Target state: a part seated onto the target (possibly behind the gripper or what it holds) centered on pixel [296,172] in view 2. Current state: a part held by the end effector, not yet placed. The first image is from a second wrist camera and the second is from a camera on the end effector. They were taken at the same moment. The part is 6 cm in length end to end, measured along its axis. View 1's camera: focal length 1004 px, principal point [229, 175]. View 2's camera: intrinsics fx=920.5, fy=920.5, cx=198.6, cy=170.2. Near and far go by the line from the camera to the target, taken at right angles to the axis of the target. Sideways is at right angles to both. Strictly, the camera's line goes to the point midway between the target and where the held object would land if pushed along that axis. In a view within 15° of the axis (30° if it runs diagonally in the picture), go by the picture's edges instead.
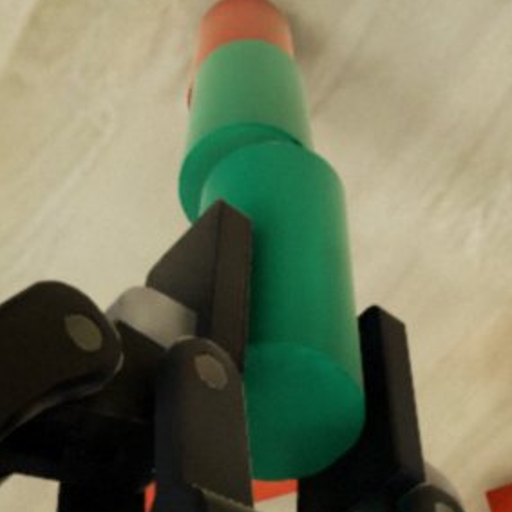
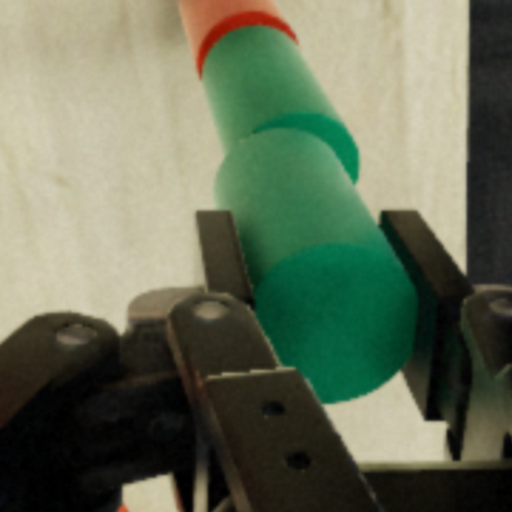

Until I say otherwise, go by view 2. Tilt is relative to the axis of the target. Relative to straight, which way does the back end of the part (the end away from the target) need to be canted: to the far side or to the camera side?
Far side
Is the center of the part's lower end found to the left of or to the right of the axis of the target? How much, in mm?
Left, 5.1 mm
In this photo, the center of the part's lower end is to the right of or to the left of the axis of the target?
Left
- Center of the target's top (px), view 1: [249, 190]
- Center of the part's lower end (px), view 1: [273, 203]
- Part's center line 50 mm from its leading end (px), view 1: [270, 373]
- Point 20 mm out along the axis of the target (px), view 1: [249, 235]
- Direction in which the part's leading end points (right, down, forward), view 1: [0.05, -0.53, 0.85]
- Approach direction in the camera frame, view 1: [0.02, -0.42, 0.91]
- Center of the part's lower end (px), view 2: [278, 190]
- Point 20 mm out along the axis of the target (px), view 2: [316, 217]
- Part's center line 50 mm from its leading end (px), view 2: [320, 299]
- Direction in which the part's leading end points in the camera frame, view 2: [-0.06, -0.35, 0.93]
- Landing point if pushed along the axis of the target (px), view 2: [275, 182]
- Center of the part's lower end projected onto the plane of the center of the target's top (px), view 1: [273, 194]
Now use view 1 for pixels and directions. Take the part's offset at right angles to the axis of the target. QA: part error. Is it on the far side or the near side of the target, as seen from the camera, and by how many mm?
Far side, 1.2 mm
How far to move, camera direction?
1.2 mm toward the camera.
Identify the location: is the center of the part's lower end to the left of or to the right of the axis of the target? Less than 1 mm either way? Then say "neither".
Right
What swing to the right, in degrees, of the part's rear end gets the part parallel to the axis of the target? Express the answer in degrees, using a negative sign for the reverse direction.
2.2
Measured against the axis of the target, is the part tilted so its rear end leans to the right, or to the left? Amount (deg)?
Left, 2.2°
